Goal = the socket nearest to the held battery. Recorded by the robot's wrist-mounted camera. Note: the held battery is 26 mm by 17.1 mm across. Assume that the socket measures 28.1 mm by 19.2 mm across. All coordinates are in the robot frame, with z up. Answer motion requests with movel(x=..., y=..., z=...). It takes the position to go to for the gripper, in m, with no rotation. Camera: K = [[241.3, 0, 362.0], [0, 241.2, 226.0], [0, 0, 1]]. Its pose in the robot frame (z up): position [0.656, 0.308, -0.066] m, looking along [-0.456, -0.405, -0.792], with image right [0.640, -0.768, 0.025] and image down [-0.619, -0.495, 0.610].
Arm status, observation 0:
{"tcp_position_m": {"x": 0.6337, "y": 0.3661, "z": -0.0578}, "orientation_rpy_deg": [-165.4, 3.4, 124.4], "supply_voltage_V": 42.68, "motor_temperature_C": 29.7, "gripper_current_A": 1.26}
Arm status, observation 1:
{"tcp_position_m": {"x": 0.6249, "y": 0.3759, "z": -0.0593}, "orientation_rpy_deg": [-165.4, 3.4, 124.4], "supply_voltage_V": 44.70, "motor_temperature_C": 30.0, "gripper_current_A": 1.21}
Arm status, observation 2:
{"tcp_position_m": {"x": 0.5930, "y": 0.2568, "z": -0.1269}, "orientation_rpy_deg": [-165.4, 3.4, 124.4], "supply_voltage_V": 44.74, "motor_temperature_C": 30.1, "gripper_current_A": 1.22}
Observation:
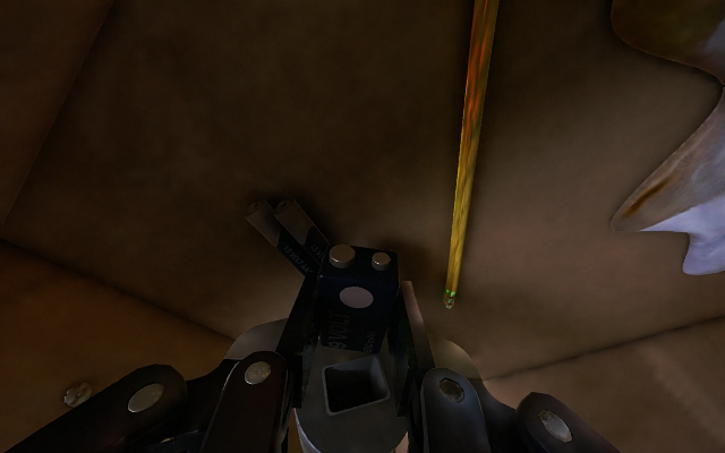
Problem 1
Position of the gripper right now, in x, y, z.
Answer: {"x": 0.5930, "y": 0.2568, "z": -0.1269}
